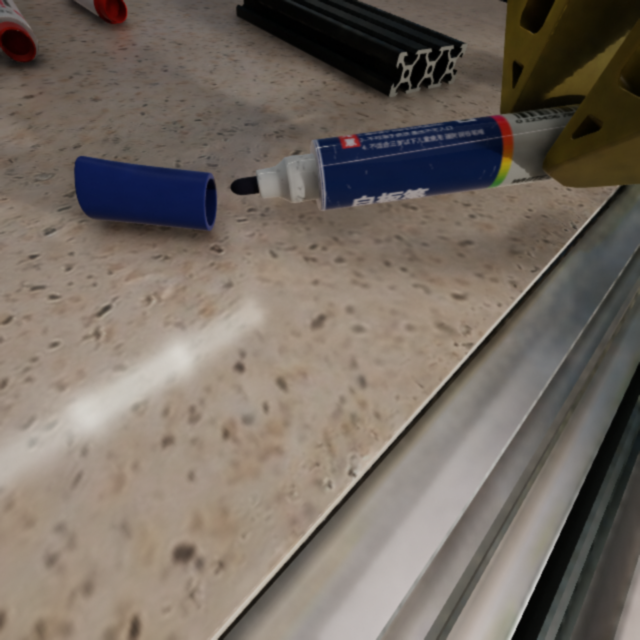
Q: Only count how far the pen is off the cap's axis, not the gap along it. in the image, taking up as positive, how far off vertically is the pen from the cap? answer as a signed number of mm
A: +4.3 mm
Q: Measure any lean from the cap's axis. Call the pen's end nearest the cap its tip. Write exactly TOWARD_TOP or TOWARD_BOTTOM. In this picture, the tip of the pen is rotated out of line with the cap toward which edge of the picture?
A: TOWARD_BOTTOM
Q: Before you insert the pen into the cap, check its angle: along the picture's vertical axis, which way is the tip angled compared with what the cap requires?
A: Down
